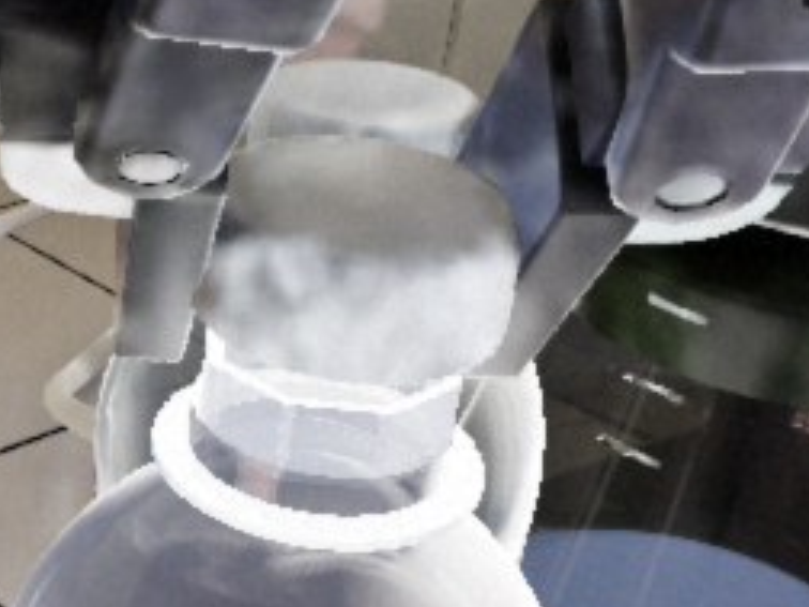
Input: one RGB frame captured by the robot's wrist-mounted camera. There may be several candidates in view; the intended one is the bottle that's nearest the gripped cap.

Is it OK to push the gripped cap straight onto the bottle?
No. Swing the gripped cap's upper end 3 degrees to the far side, pivoting on its lower end. Move the gripped cap 3.7 mm to the near side. Then guide it straight on.
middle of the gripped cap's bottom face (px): (343, 303)
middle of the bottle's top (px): (331, 348)
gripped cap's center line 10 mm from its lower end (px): (359, 208)
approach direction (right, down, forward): [-0.04, 0.87, 0.48]
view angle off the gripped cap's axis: 61 degrees
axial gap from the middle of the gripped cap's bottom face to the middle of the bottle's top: 3.1 mm
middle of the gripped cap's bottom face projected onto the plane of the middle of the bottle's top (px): (338, 332)
